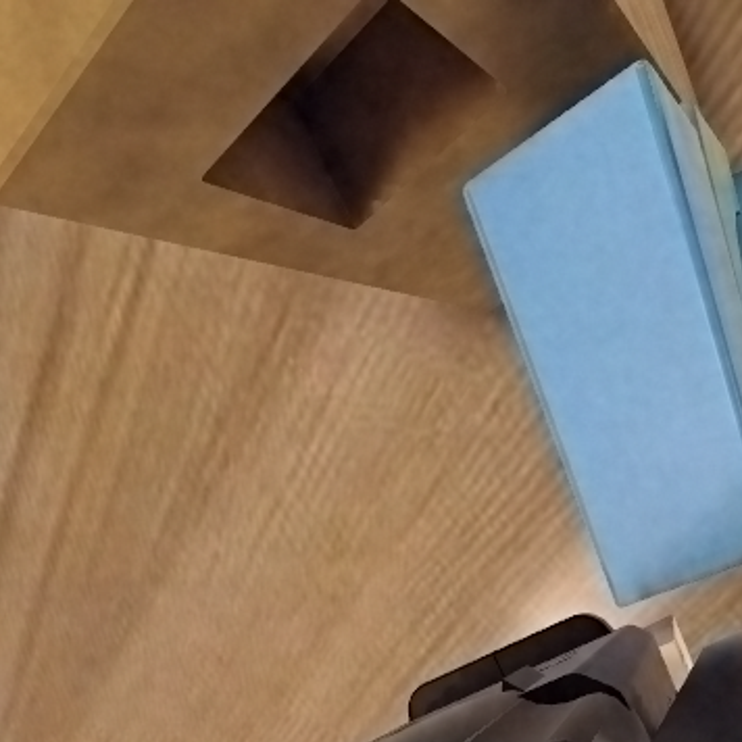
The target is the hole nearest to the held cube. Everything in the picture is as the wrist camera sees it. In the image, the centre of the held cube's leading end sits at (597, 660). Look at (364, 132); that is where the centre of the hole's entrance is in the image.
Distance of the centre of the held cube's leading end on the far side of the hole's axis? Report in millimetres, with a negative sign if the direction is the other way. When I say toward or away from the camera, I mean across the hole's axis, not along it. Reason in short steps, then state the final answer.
Leading end at (597, 660), hole at (364, 132)
Gap along the axis ≈ 80.6 mm
Pushed straight in, it lands at (342, 134)
Its miss has a component of 9.4 px closer to the camera
Scale that way ≈ 4.51 px/mm
Offset = 9.4 / 4.51 = 2.1 mm
=> -2.1
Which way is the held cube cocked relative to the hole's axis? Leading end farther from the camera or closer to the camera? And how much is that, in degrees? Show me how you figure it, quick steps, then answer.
If it were straight, the held cube would be seen about 98° from end-on
It's seen about 98° from end-on
Its rear end leans 98 - 98 = 0°
=> 0 deg
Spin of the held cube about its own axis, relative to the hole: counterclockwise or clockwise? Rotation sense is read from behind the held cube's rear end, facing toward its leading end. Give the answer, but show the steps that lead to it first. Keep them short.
Across its leading end, its midline runs from (525, 695) to (673, 624)
Matched to the hole, that would run from (532, 688) to (671, 630)
So it's rolled about 17° clockwise
=> Clockwise
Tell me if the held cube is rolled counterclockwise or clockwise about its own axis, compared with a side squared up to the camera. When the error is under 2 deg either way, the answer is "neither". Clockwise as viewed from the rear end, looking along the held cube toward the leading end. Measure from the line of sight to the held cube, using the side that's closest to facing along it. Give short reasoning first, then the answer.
Across its leading end, its midline runs from (525, 695) to (673, 624)
Square to the camera, that would run from (523, 697) to (672, 623)
So it's rolled about 9° counterclockwise
=> Counterclockwise
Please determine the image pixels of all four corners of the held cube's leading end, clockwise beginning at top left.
(538, 677), (672, 613), (675, 639), (509, 717)
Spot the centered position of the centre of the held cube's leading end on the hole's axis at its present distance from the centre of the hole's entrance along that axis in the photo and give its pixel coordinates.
(611, 652)
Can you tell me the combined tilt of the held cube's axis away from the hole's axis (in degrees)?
0 deg
